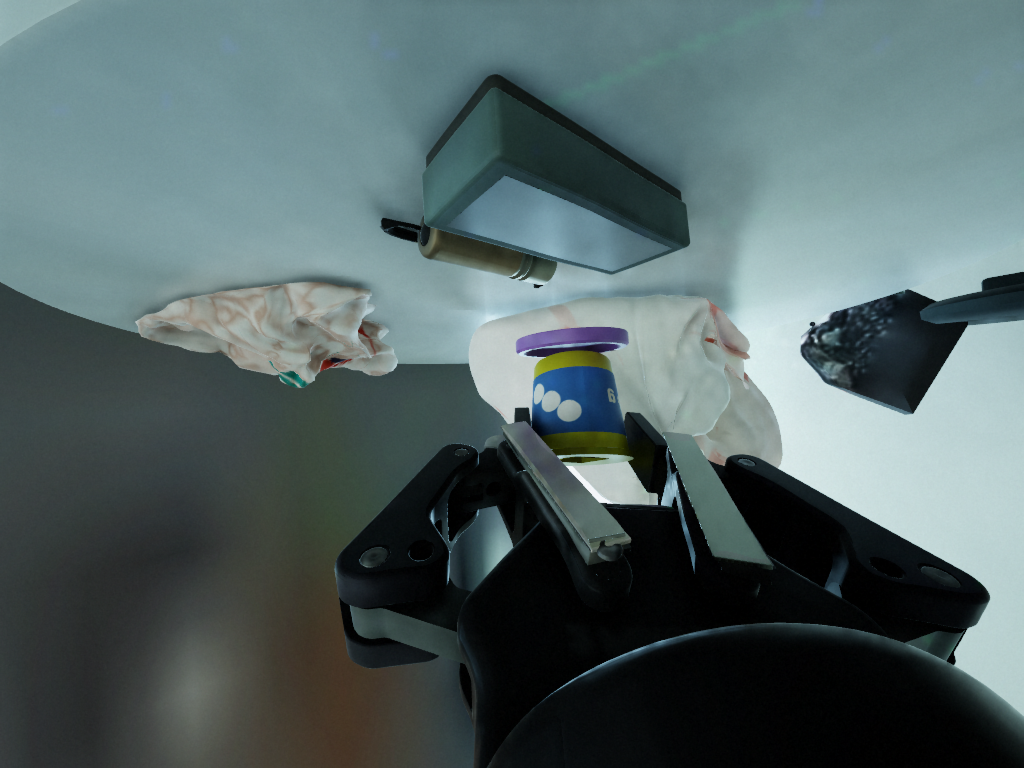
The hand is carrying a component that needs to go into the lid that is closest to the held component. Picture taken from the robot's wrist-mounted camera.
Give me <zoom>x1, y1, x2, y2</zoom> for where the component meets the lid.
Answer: <zoom>470, 310, 680, 520</zoom>
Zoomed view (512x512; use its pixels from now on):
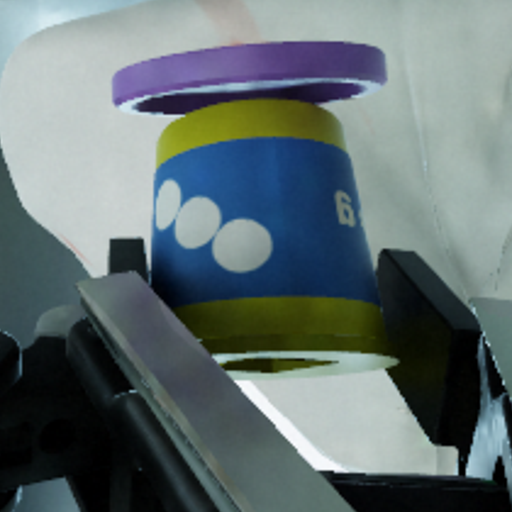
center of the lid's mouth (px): (245, 99)
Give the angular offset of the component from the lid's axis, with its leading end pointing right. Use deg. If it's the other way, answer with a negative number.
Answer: -1
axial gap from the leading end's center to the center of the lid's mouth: 6.0 mm
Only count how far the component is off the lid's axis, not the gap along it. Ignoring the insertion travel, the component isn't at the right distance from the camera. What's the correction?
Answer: Bring it closer to the camera.
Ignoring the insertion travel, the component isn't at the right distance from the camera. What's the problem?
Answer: It's too far from the camera.
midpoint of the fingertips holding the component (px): (253, 282)
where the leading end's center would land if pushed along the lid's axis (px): (246, 106)
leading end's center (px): (248, 135)
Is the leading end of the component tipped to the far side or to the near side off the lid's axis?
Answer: far side
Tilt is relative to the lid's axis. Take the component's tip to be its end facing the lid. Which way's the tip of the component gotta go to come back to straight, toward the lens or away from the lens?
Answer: Toward
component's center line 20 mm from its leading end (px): (254, 229)
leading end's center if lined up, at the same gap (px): (247, 130)
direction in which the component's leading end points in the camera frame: [-0.01, -0.94, 0.33]
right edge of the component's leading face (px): (343, 128)
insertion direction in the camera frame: [-0.05, -1.00, 0.03]
